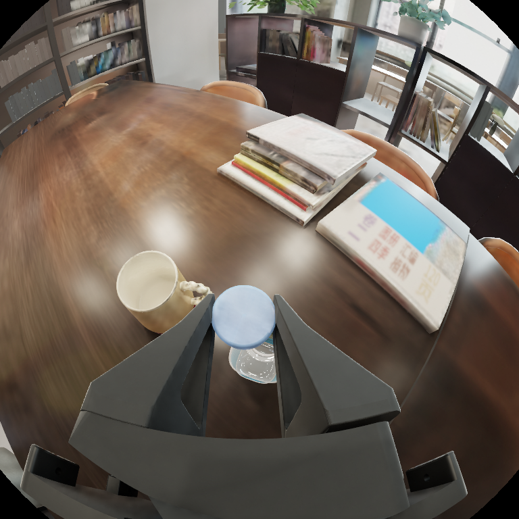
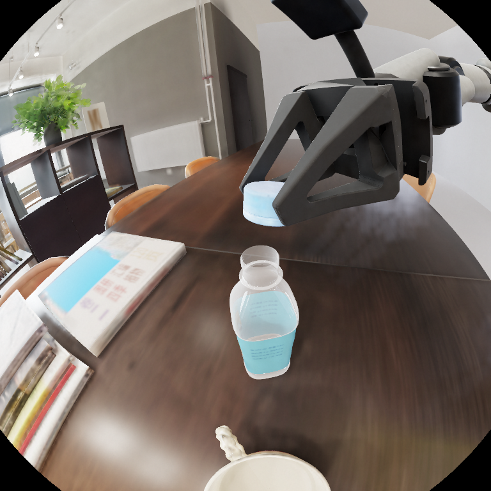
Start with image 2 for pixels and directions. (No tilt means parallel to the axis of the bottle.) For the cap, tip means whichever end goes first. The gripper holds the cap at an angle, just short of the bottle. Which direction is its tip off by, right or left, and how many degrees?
Left, 7 degrees
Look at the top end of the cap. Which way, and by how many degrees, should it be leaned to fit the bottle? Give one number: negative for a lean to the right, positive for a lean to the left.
+7°
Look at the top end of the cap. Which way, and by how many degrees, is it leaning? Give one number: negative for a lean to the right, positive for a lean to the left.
-7°
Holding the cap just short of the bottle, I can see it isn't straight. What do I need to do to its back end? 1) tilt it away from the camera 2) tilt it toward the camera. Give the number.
2
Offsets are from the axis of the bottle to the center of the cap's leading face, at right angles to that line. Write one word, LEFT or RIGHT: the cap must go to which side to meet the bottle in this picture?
LEFT
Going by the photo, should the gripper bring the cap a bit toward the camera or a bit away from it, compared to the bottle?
A bit away from the camera, 13.1 mm.
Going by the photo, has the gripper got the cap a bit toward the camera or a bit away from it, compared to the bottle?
A bit toward the camera, 13.1 mm.
